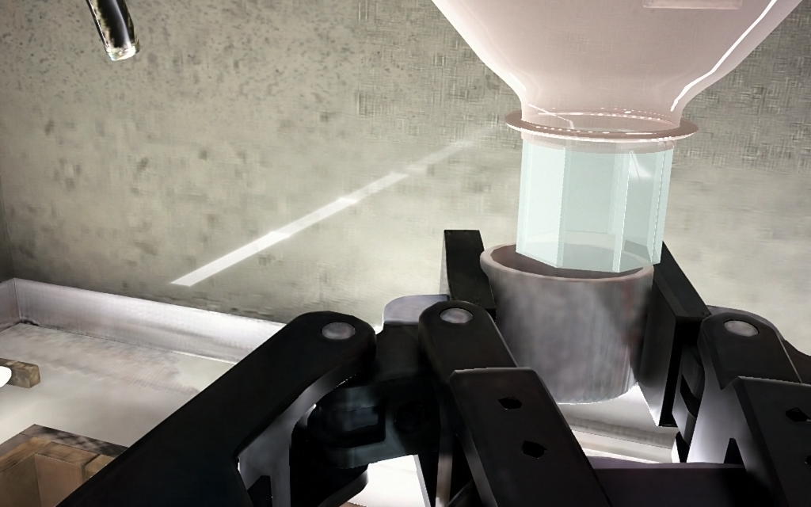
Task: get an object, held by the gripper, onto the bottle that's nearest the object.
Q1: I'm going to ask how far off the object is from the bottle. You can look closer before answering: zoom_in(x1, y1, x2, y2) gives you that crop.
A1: zoom_in(410, 190, 720, 500)
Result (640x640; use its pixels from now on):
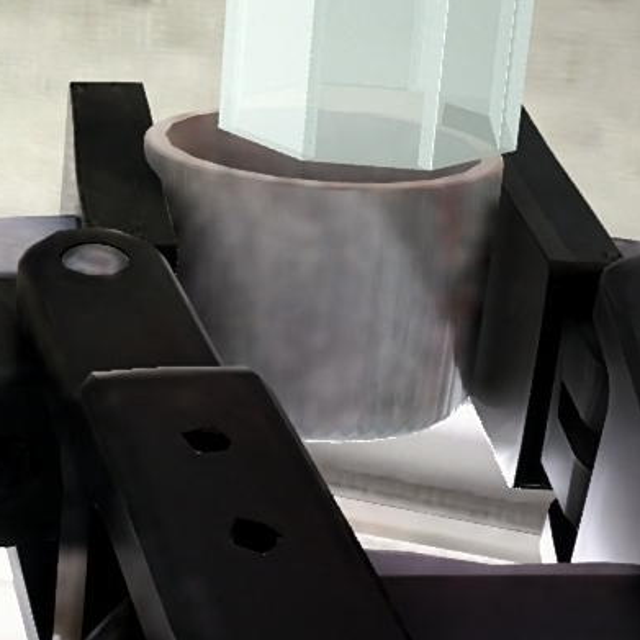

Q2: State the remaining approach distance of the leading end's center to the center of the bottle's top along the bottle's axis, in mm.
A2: 3 mm

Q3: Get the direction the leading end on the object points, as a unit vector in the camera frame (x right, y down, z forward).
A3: [0.04, -0.97, -0.24]

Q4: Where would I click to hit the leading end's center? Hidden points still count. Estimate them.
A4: [321, 140]

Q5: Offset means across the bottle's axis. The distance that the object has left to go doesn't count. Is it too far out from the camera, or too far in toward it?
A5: Too far out from the camera, 2 mm.

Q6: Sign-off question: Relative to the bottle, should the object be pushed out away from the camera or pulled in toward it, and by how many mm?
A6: In toward the camera, 2 mm

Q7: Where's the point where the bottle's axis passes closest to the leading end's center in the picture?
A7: [360, 151]

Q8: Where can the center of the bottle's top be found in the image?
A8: [363, 121]

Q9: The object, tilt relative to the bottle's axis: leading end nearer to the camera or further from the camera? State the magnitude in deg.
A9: Further, 4°

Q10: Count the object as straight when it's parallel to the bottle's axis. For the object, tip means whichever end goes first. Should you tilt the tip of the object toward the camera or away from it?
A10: toward

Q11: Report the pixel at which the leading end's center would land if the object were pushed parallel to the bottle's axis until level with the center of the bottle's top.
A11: [324, 110]
